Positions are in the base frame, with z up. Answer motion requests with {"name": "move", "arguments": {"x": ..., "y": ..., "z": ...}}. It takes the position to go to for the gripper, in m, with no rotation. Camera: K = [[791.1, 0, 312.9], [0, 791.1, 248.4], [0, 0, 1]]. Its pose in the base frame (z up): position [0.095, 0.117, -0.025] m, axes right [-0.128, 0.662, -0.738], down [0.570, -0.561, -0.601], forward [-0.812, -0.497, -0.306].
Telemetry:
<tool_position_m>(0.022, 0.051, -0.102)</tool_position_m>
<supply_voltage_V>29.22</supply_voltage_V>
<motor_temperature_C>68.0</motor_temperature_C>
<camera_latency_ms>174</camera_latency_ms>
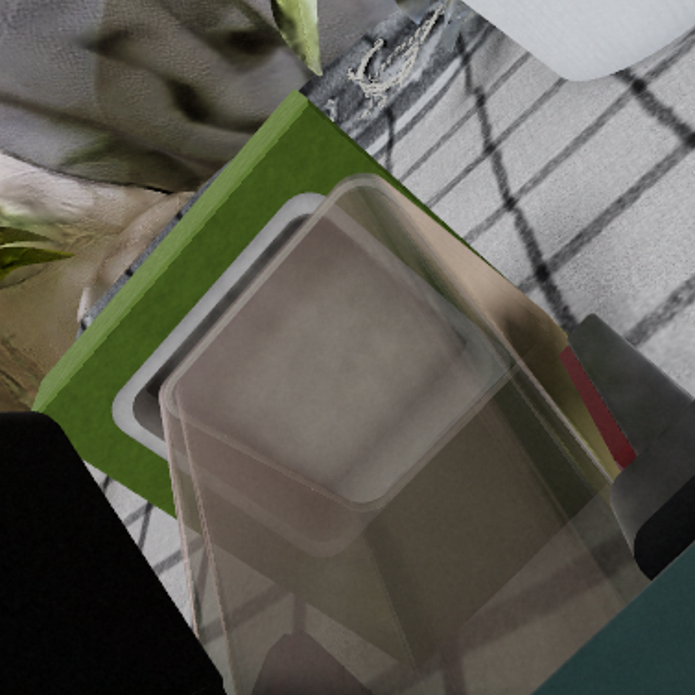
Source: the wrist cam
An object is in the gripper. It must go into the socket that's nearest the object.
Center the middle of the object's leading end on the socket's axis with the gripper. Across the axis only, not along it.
{"name": "move", "arguments": {"x": 0.028, "y": 0.038, "z": -0.107}}
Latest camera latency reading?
174 ms
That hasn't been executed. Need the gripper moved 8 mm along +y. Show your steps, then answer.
Now at (0.022, 0.051, -0.102)
Move by (0.000, 0.008, 0.000)
x: 0.022 + 0.000 = 0.022
y: 0.051 + 0.008 = 0.059
z: -0.102 + 0.000 = -0.102
=> {"name": "move", "arguments": {"x": 0.022, "y": 0.059, "z": -0.102}}
